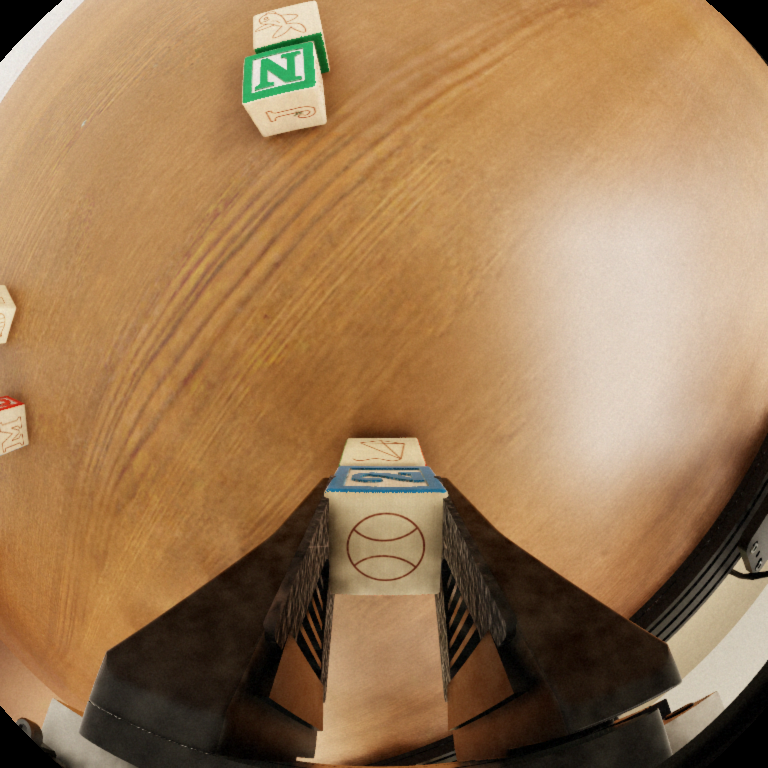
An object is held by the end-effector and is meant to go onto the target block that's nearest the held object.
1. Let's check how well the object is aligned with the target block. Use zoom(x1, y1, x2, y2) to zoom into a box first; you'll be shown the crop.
zoom(280, 390, 520, 630)
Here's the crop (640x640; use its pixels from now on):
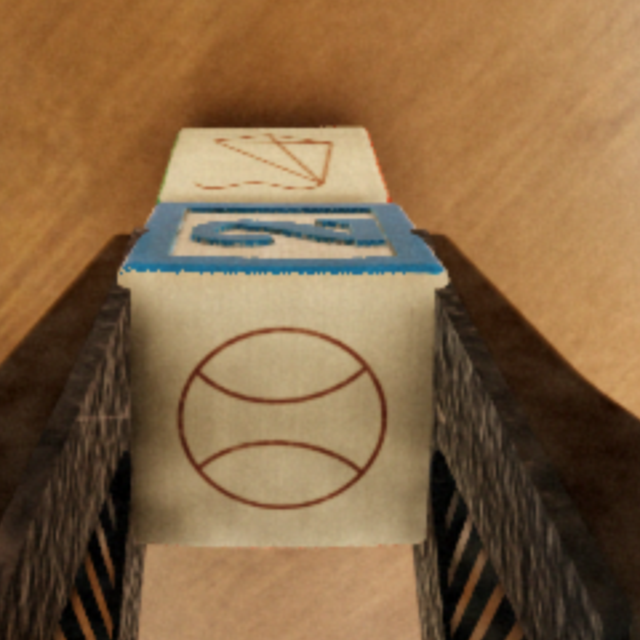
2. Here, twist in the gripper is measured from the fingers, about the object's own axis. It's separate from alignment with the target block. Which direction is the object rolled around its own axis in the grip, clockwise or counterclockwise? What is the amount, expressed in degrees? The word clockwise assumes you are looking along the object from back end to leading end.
0 degrees
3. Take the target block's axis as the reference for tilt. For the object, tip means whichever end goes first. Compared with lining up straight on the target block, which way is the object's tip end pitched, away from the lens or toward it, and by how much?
Away from the lens, 10°
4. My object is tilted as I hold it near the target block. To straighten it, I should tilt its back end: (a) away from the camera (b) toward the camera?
a
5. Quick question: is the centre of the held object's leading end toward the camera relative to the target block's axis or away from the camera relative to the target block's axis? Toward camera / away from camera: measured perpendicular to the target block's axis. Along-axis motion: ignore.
toward
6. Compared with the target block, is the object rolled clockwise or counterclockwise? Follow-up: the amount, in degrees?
1 degree clockwise
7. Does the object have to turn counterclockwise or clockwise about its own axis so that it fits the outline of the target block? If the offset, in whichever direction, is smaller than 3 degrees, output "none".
none
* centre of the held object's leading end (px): x=277, y=318
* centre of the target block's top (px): x=274, y=302
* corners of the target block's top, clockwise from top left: x=154, y=197, x=392, y=195, x=383, y=392, x=166, y=394
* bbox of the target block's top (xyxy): [154, 195, 392, 394]
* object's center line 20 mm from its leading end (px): x=280, y=380
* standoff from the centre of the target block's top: 7.4 mm
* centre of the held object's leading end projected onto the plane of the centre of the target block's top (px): x=276, y=291
